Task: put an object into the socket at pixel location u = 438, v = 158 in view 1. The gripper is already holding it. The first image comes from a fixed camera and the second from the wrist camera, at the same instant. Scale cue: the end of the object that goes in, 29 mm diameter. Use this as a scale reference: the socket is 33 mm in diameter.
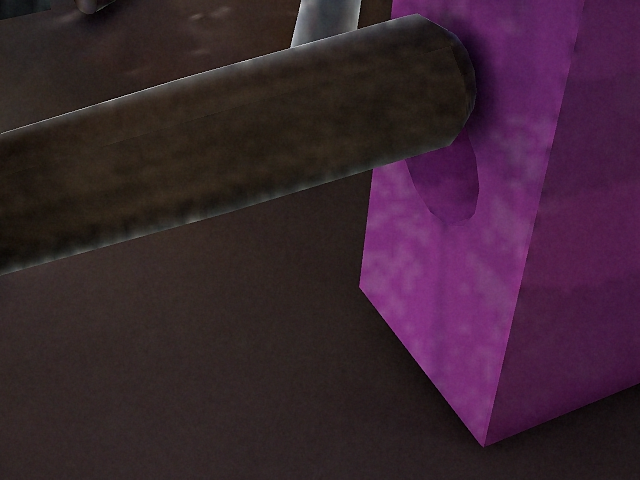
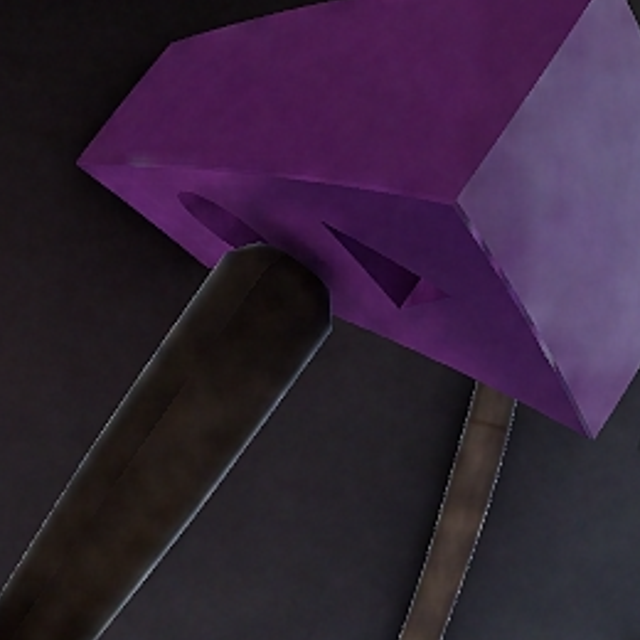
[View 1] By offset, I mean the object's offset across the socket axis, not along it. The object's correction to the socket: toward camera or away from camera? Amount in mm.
Away from camera, 22.1 mm.
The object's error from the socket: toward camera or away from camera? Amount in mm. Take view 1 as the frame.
Toward camera, 22.1 mm.
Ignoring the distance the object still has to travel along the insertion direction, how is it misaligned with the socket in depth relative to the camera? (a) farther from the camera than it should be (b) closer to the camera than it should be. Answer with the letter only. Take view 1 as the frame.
b
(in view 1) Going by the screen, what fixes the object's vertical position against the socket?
Bring it lower
